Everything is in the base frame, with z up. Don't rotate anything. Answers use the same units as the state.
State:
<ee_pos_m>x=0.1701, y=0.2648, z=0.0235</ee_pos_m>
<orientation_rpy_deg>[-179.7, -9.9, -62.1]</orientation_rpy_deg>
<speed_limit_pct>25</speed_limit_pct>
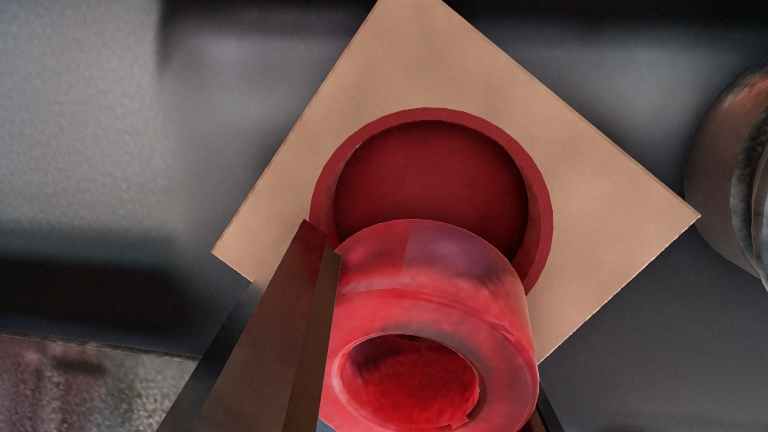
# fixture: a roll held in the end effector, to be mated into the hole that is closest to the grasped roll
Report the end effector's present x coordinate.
0.1701

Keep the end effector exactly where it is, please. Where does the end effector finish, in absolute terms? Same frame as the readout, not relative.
x=0.1701, y=0.2648, z=0.0235
